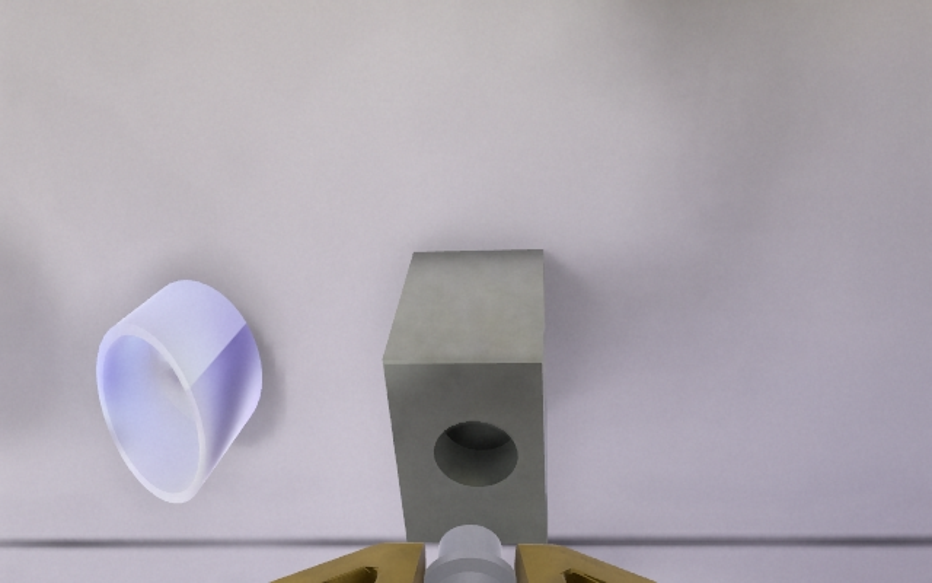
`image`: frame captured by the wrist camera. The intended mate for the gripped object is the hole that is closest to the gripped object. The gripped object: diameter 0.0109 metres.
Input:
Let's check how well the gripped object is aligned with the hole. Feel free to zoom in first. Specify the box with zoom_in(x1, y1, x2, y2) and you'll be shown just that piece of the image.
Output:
zoom_in(400, 290, 690, 580)
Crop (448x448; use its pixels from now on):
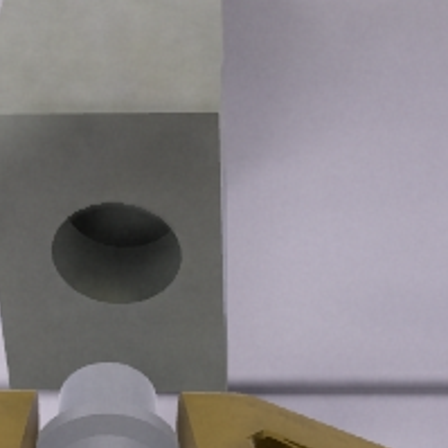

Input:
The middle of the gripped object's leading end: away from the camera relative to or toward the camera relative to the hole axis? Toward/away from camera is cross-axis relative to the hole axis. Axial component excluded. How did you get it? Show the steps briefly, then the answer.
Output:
Leading end at (107, 400), hole at (116, 254)
Gap along the axis ≈ 20.1 mm
Pushed straight in, it lands at (124, 229)
Its miss has a component of 26.4 px toward the camera
Scale that way ≈ 8.67 px/mm
Offset = 26.4 / 8.67 = 3.0 mm
=> toward

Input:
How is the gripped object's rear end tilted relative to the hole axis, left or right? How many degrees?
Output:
right, 4°

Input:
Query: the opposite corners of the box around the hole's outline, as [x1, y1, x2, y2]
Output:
[51, 203, 181, 303]

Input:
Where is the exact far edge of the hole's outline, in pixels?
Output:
(111, 303)

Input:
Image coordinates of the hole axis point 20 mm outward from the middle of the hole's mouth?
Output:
(98, 427)

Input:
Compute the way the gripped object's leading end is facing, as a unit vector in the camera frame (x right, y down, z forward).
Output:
[0.01, -0.44, 0.90]

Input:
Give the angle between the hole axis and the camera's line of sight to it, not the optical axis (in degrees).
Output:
41°

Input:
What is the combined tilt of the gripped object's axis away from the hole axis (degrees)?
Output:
6°
